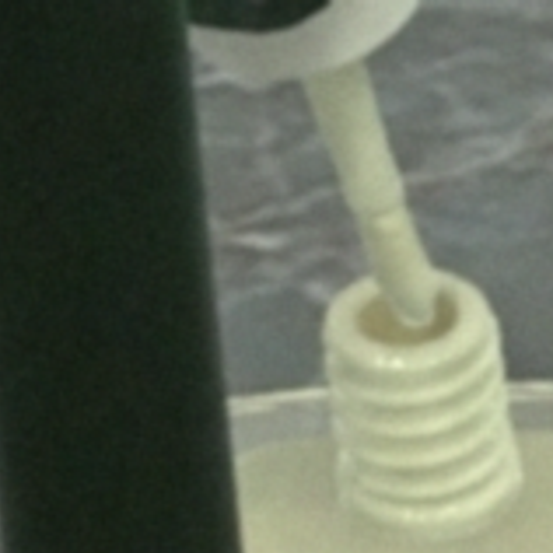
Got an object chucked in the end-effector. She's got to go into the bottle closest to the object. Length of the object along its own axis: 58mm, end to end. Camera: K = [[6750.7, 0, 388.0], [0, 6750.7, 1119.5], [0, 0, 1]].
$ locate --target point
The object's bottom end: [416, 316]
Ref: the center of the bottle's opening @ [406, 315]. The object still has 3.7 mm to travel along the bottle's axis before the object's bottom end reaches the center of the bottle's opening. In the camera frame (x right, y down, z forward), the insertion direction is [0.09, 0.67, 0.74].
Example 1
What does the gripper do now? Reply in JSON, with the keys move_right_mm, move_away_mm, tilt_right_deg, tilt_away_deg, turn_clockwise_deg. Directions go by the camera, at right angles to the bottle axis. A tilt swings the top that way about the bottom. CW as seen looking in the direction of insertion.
{"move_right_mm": -0.7, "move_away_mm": 4.4, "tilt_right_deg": 10, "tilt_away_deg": -1, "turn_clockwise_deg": 0}

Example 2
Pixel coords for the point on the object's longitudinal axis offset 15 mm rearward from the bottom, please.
[357, 144]

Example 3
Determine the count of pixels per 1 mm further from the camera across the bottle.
9.9

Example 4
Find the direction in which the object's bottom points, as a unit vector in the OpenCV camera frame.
[0.26, 0.65, 0.71]

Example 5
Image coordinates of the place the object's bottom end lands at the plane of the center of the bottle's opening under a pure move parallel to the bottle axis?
[421, 358]

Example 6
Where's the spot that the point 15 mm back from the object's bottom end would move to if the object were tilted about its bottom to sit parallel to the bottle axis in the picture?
[396, 140]

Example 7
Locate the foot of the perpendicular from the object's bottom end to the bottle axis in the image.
[401, 273]

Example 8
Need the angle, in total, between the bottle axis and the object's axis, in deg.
10
